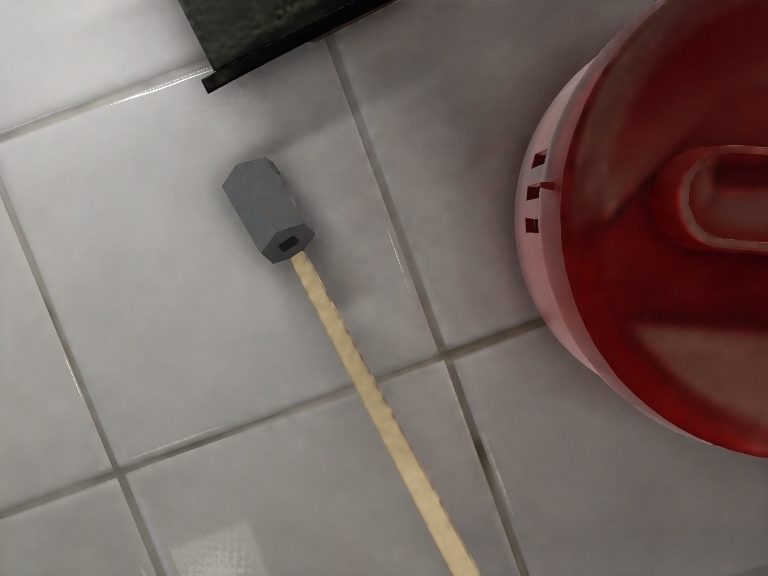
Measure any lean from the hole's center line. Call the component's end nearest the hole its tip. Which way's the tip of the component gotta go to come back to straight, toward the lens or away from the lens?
Toward
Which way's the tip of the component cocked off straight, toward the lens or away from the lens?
Away
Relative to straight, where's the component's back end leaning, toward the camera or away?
It's leaning toward the camera.
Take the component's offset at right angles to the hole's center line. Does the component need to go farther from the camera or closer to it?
Farther from the camera, by 1.9 mm.
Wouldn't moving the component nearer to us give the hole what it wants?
No
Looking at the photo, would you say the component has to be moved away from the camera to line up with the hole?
Yes
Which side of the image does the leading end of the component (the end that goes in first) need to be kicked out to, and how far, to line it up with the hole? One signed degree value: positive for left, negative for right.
2°
